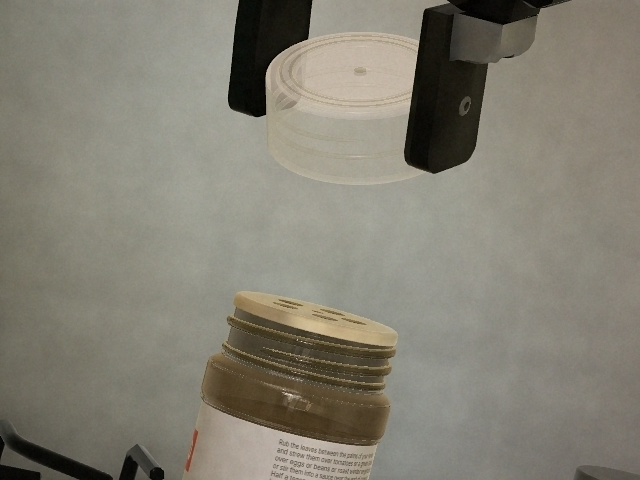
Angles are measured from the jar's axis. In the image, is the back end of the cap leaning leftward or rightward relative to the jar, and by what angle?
Leftward, 13°
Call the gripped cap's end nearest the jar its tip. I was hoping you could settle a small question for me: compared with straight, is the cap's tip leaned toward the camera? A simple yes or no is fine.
No
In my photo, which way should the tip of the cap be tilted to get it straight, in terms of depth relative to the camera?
Toward the camera
